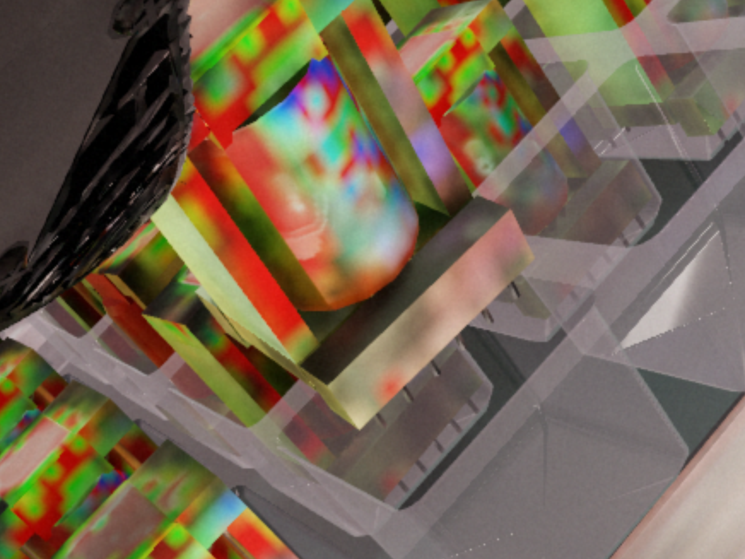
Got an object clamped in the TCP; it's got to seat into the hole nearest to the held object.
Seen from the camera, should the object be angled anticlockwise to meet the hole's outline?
Yes
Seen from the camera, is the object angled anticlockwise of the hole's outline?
No
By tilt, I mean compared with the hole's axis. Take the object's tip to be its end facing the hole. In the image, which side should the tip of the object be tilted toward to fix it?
Right
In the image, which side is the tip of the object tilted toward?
Left
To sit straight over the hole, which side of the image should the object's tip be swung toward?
Right
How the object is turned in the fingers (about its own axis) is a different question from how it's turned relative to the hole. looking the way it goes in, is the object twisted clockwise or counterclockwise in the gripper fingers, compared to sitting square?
clockwise
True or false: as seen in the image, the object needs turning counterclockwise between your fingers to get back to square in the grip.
True
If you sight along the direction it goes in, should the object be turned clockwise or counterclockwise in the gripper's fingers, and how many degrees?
Counterclockwise, 5 degrees
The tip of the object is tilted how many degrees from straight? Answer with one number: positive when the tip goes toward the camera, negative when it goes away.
-13°
